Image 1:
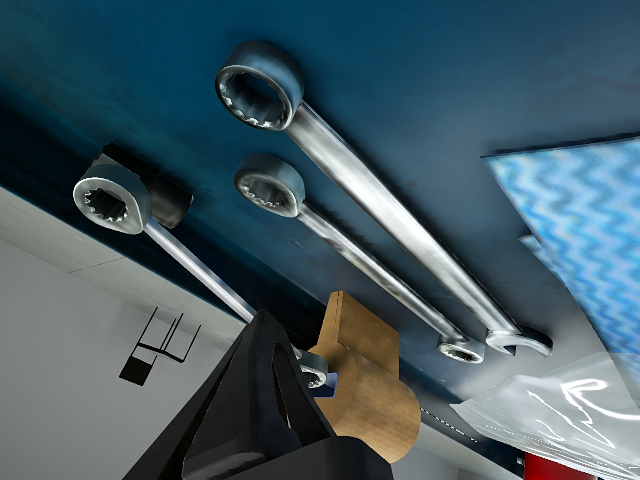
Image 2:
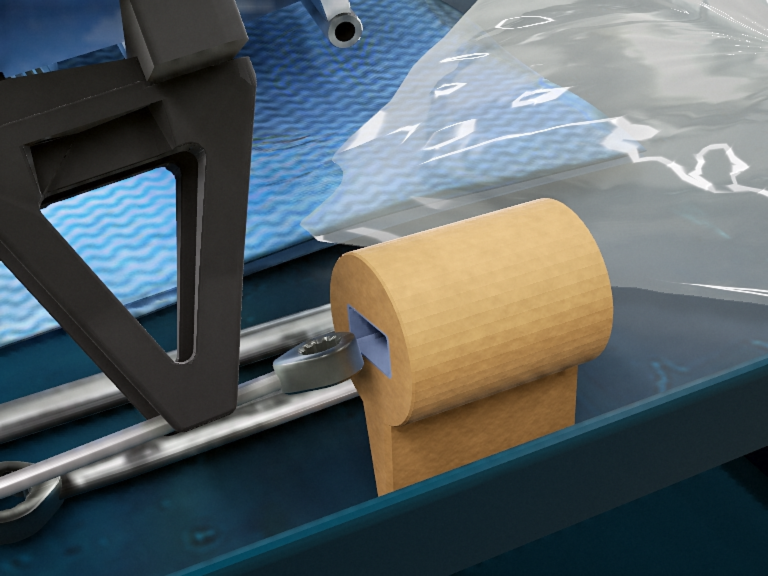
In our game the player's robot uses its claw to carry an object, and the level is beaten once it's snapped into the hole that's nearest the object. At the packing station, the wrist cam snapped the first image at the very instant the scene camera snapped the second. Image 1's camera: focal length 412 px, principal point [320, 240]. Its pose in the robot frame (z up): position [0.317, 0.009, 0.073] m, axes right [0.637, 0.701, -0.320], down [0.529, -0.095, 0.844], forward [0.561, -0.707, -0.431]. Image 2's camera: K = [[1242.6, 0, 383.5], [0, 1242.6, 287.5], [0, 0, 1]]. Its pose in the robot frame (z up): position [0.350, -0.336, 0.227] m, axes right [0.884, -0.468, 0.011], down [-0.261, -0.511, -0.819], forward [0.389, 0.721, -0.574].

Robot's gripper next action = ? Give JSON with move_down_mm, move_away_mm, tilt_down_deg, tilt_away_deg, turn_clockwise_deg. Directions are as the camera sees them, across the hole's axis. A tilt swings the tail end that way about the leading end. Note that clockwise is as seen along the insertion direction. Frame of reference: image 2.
{"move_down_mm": -0.8, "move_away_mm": -2.1, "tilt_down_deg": -4, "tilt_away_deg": -8, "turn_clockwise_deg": 14}

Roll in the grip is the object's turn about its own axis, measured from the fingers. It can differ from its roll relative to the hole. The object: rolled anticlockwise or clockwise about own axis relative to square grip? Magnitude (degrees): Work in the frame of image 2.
10° clockwise
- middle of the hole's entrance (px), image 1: [318, 385]
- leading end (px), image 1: [318, 379]
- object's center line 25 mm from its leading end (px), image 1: [286, 351]
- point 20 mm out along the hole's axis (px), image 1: [289, 369]
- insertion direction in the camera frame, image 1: [0.64, 0.53, 0.56]
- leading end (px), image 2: [358, 347]
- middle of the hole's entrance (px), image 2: [368, 340]
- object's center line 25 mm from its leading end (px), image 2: [260, 386]
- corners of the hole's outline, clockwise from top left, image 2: [348, 305], [386, 336], [390, 377], [352, 344]
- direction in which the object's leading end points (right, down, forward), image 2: [0.90, -0.35, 0.25]
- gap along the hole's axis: 2.3 mm
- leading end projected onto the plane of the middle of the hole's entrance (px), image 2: [366, 345]
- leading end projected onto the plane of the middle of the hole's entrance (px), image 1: [321, 381]
